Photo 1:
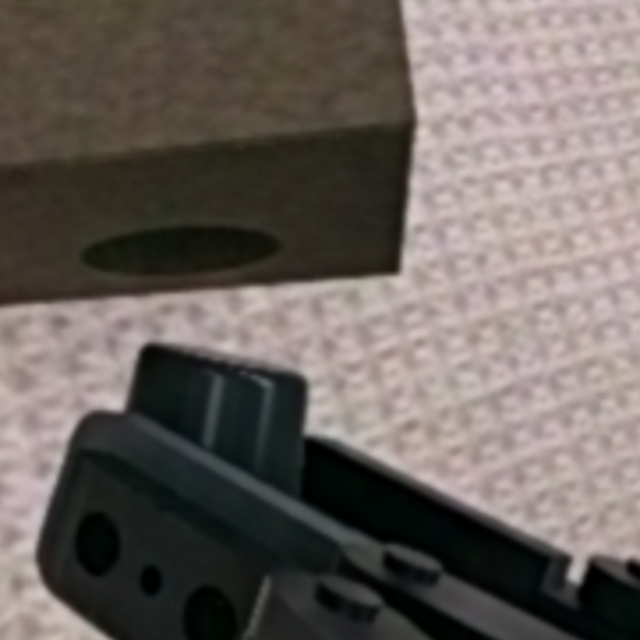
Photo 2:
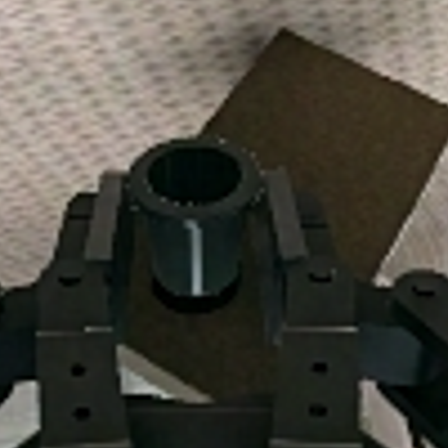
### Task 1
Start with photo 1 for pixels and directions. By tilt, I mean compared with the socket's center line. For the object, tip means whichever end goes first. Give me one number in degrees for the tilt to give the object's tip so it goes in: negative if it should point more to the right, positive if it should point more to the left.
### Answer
+15°
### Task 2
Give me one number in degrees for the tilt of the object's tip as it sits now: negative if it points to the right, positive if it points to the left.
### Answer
-15°
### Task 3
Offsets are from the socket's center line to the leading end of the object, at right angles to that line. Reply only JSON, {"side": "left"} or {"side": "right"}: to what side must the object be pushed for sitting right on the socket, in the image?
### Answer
{"side": "left"}
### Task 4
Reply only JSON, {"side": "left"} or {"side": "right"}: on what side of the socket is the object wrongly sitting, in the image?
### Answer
{"side": "right"}
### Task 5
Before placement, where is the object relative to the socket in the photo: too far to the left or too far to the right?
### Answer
It's too far to the right.
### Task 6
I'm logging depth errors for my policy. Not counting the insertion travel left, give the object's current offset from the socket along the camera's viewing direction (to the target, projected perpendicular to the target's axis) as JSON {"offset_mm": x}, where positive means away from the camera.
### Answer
{"offset_mm": -4}
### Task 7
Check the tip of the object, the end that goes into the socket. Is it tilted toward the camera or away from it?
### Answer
Toward the camera
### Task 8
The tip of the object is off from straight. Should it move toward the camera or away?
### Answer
away
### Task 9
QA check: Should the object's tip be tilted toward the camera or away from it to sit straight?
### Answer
The tip should be tilted 14° away from the camera.
